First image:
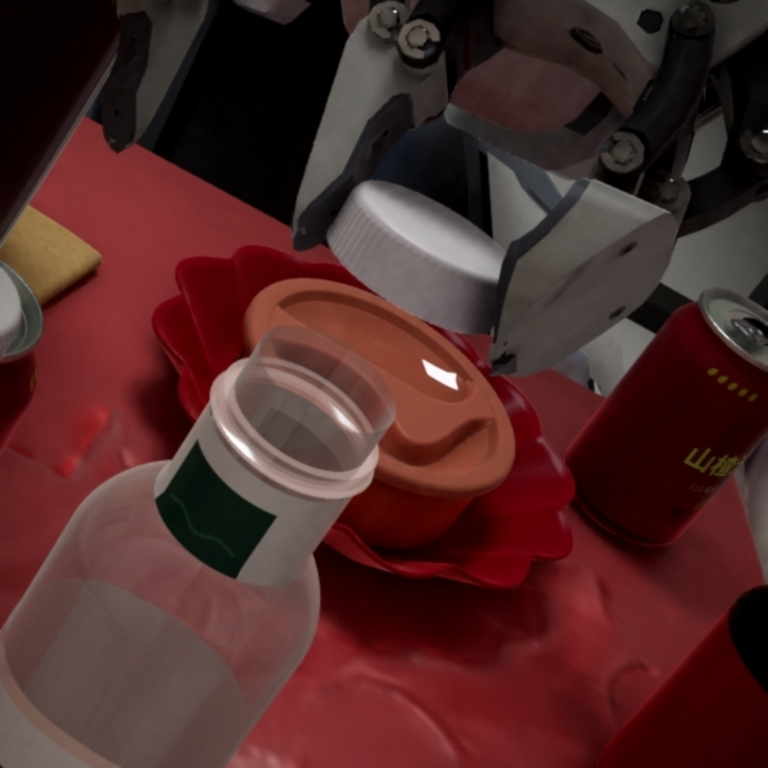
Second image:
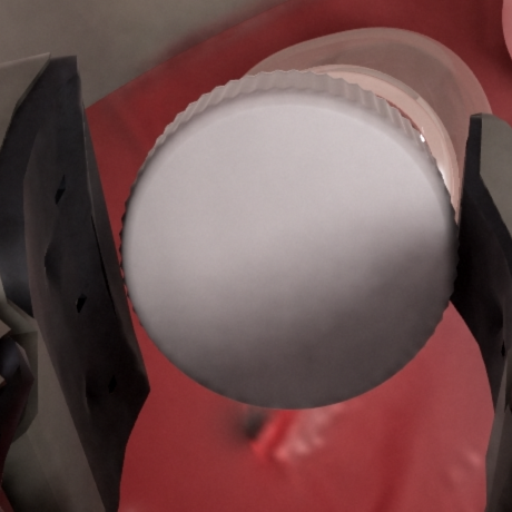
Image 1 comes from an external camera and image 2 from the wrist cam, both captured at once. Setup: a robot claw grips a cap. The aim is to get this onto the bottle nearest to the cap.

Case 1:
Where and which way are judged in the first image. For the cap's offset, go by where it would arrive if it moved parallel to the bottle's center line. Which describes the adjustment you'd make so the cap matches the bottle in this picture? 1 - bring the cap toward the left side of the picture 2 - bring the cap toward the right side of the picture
1
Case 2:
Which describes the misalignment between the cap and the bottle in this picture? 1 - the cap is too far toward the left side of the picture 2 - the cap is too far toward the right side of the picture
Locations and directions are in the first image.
2
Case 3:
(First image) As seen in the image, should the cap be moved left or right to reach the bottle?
Left
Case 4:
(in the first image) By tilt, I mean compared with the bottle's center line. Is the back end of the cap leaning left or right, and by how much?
Left, 3.2°
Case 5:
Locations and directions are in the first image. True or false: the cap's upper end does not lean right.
true
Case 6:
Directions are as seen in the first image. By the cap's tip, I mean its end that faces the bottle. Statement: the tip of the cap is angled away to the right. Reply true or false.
true
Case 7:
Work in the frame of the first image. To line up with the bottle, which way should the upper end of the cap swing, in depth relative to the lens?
Toward the lens
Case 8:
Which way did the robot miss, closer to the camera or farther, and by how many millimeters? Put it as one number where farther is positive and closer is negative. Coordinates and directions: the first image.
-1 mm
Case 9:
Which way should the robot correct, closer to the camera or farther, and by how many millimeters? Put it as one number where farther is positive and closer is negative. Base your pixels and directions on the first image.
+1 mm
